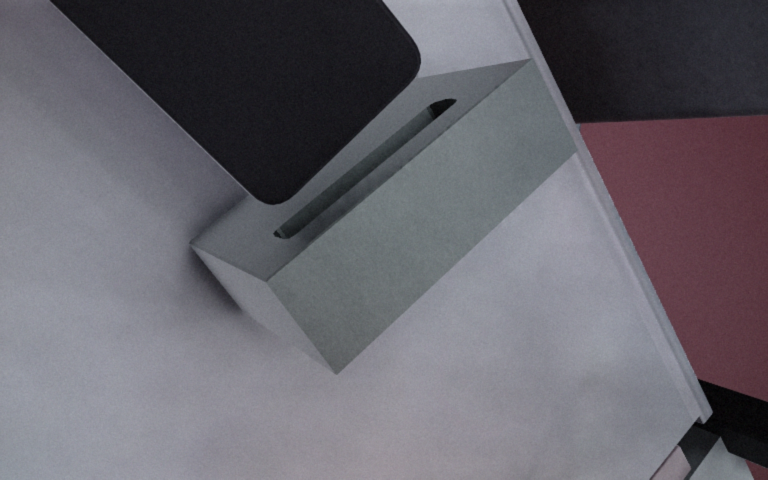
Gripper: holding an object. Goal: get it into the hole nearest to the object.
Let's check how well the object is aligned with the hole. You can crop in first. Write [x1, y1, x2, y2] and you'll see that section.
[200, 0, 550, 350]
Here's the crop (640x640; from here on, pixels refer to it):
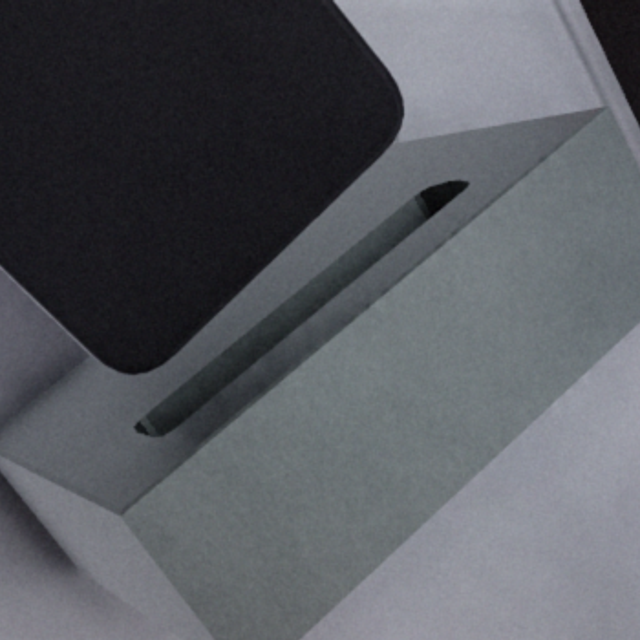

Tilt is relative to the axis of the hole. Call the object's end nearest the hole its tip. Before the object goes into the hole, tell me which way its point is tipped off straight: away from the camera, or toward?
Away

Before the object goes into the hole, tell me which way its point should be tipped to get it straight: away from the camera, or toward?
Toward

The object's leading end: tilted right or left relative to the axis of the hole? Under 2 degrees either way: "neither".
Right

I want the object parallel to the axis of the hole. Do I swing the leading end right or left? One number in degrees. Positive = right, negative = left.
-10

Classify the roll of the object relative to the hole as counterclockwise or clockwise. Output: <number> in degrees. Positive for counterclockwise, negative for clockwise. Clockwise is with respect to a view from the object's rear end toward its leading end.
-15
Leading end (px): (276, 252)
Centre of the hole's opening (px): (307, 300)
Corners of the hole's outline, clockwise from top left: (127, 429), (430, 183), (479, 177), (161, 439)
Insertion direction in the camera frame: [0.51, 0.77, 0.38]
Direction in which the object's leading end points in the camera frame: [0.64, 0.65, 0.41]
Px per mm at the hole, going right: 5.3
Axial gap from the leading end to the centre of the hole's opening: 11.0 mm
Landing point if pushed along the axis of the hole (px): (306, 300)
